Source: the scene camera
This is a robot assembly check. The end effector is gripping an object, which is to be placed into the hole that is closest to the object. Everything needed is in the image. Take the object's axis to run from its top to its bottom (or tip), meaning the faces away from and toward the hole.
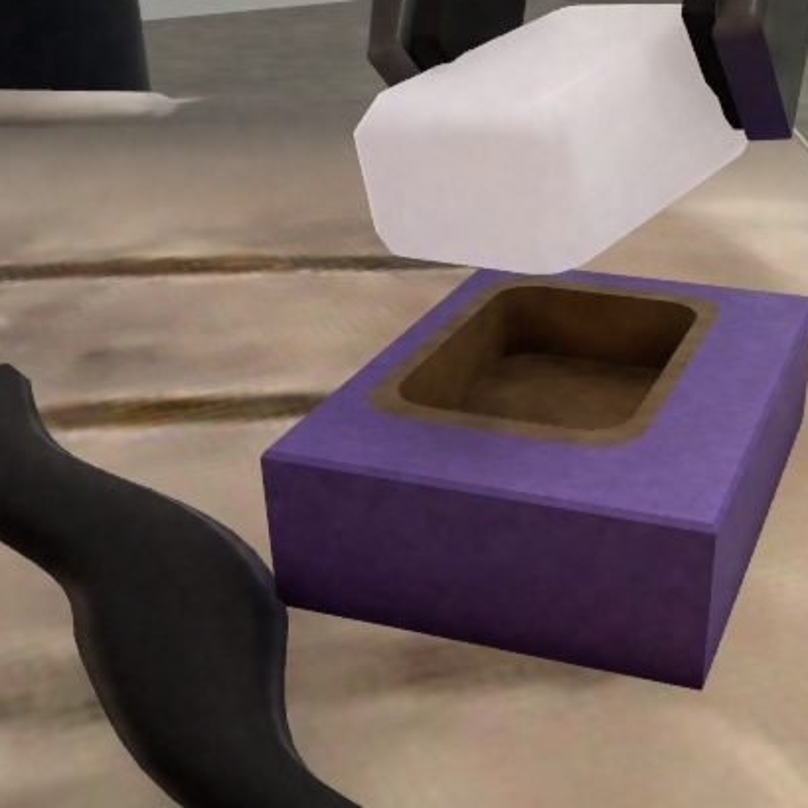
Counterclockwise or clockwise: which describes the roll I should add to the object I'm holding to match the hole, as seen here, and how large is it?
Counterclockwise, 17.3°.
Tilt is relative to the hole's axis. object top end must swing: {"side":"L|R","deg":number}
{"side":"R","deg":8.9}
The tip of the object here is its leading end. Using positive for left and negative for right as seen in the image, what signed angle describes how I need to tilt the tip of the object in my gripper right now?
8.9°
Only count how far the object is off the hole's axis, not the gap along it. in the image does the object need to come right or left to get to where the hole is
left
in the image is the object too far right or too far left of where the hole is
too far right
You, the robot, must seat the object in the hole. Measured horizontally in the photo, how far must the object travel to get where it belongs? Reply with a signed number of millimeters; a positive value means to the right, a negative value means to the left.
-1.6 mm
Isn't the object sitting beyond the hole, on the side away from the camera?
No
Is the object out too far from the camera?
No
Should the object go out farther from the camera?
Yes
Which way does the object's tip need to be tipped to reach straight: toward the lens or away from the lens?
Toward the lens, by 3.6°.
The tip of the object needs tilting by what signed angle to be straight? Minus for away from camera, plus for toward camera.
+3.6°
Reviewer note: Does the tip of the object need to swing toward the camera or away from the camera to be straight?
The tip needs to swing 3.6° toward the camera.
